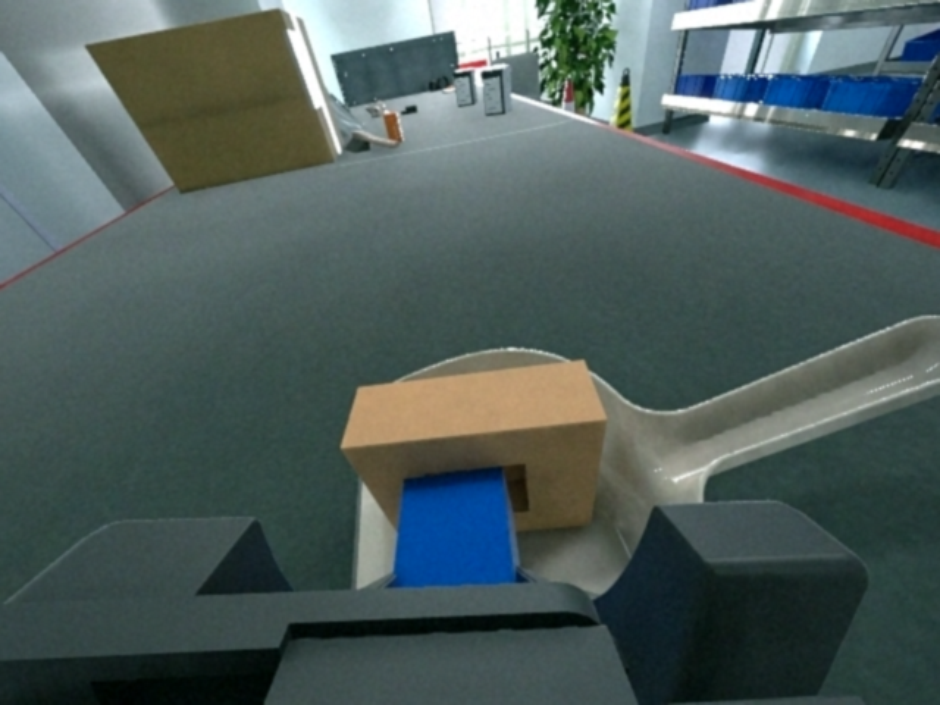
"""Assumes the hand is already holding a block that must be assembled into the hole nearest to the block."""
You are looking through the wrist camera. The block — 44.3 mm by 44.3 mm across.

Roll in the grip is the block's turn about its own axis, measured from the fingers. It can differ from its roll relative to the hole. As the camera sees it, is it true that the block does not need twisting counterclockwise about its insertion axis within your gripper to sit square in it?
Yes
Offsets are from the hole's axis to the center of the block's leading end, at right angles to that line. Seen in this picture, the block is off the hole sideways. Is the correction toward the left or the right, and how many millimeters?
Toward the right, 8.8 mm
